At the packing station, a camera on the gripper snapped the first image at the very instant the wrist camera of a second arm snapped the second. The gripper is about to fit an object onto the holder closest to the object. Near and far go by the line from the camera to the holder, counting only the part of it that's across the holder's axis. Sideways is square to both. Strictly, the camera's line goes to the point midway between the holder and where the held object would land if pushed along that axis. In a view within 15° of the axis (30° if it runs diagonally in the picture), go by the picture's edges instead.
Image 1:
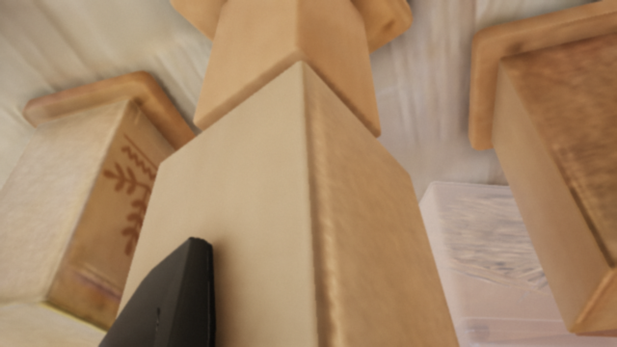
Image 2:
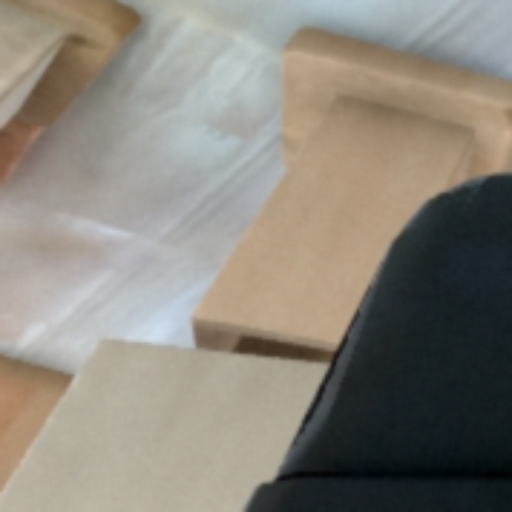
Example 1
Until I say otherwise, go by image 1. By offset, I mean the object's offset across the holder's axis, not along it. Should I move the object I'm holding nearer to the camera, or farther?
I should move it nearer.
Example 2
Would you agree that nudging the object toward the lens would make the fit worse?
No
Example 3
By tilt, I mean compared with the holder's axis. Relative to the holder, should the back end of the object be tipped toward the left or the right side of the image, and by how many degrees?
Toward the left side, 2 degrees
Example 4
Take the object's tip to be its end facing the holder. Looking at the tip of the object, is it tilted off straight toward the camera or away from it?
Away
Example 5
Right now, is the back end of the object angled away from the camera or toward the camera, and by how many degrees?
Toward the camera, 3 degrees
